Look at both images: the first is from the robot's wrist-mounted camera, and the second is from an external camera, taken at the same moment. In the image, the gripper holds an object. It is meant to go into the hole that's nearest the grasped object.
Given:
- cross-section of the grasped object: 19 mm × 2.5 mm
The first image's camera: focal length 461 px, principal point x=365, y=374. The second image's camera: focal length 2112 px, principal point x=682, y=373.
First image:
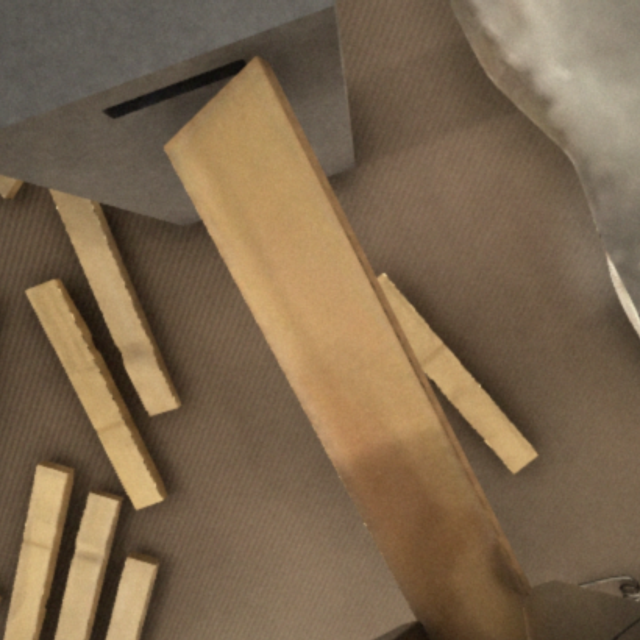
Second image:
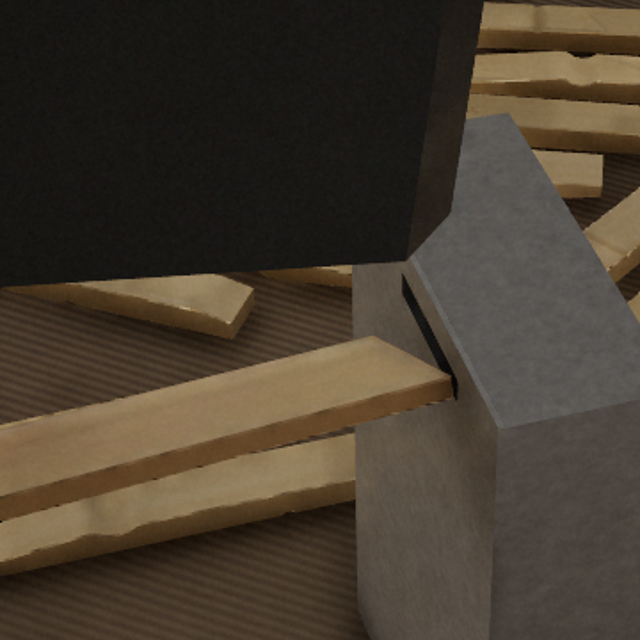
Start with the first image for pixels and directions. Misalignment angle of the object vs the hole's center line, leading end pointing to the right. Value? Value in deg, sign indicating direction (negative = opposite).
-8

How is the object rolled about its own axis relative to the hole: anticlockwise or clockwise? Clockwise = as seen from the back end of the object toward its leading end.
Anticlockwise

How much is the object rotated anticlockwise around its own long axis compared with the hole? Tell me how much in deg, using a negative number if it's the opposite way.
+23
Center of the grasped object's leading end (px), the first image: x=212, y=106
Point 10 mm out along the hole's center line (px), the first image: x=204, y=168
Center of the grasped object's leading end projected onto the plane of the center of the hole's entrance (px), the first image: x=203, y=81
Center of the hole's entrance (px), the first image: x=175, y=89
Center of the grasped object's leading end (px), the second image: x=412, y=365
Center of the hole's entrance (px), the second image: x=429, y=336

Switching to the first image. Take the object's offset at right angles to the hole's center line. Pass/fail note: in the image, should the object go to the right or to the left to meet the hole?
To the left

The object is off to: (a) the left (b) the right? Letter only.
b

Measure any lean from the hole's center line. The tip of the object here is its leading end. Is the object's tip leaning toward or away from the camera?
It's leaning away from the camera.

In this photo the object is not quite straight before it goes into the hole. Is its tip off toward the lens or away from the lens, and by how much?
Away from the lens, 6°
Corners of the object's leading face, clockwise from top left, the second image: x=372, y=334, x=452, y=376, x=454, y=398, x=374, y=356
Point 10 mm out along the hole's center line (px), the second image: x=340, y=353
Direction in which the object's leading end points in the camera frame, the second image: [0.83, -0.24, 0.51]
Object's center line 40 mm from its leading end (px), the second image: x=48, y=461
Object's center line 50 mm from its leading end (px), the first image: x=383, y=435
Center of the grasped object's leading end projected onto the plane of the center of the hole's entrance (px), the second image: x=439, y=360
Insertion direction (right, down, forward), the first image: [-0.30, -0.93, -0.19]

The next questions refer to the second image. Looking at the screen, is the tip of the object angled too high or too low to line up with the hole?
Too high

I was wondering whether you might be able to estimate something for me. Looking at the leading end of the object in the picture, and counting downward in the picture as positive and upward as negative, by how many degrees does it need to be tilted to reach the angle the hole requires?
+3°
